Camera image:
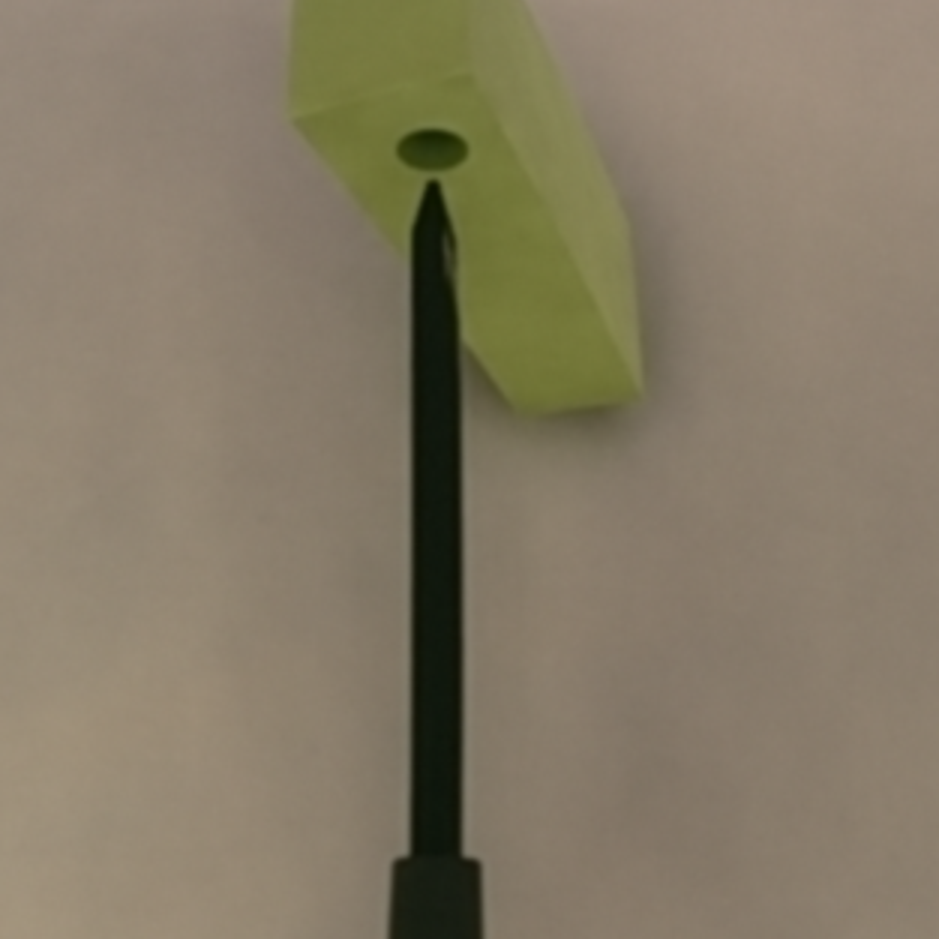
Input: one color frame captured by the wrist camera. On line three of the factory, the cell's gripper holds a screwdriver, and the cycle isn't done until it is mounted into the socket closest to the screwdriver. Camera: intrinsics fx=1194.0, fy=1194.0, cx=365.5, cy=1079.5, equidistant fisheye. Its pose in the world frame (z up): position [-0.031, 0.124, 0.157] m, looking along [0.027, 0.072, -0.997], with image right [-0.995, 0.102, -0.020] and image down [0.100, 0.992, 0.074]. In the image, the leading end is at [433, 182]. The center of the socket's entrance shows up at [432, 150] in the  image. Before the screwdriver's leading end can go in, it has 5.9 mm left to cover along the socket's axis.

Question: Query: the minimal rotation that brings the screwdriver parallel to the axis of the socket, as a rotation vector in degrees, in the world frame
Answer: [3, 0, 0]

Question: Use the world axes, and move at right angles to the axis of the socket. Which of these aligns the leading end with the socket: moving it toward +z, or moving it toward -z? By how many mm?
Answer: 1.9 mm -z

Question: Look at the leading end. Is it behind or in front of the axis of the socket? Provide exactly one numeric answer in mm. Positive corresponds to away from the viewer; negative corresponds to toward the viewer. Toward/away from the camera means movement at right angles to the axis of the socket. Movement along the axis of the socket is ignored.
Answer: -1.9
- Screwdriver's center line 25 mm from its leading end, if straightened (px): [436, 398]

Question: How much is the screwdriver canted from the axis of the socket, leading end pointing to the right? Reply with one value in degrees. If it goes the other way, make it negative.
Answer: 0

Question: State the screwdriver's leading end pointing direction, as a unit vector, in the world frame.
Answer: [-0.11, -0.99, 0.05]
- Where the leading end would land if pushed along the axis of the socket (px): [432, 139]
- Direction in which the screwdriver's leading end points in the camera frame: [0.01, -0.99, -0.12]
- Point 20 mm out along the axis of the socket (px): [435, 308]
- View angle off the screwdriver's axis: 54°
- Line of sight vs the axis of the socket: 50°

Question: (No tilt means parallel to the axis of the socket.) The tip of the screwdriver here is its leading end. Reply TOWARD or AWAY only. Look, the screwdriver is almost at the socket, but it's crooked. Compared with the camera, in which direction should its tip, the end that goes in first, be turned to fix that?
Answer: AWAY

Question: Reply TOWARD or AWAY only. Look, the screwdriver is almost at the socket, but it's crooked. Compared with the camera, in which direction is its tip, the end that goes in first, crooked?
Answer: TOWARD
